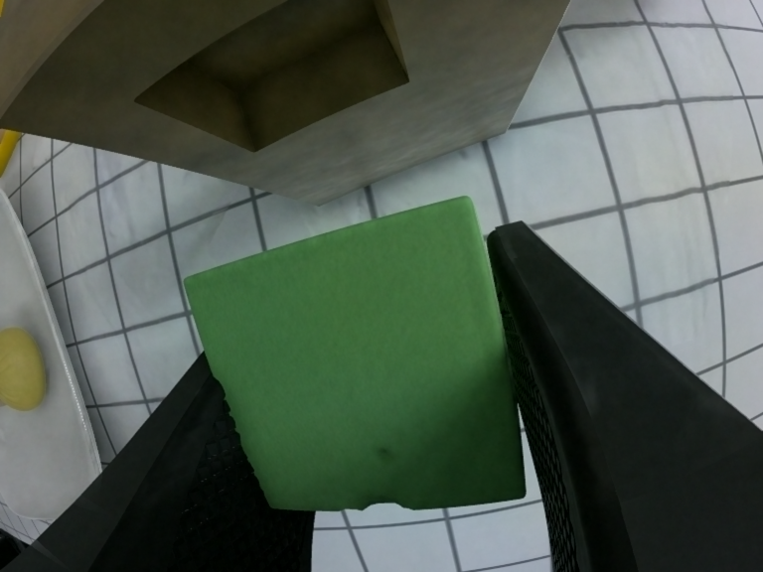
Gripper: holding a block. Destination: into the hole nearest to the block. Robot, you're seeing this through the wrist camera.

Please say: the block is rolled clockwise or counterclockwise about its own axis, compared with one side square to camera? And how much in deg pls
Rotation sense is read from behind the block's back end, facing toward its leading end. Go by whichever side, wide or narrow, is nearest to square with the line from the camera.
19° counterclockwise
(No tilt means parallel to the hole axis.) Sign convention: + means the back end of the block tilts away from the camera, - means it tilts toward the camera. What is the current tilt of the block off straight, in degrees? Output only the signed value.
+5
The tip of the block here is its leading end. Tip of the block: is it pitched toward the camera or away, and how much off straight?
Toward, 5°
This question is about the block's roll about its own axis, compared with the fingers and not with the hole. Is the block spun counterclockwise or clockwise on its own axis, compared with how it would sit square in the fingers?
counterclockwise
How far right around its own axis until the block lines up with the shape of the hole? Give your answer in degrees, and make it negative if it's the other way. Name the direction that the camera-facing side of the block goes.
6
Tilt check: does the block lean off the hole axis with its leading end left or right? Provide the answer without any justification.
right
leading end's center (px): (354,231)
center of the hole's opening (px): (295,81)
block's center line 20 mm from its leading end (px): (390,365)
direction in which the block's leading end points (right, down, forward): [-0.25, -0.96, -0.12]
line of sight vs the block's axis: 88°
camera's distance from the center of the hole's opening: 6.2 cm
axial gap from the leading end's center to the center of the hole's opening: 2.57 cm
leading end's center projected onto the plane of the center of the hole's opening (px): (297,79)
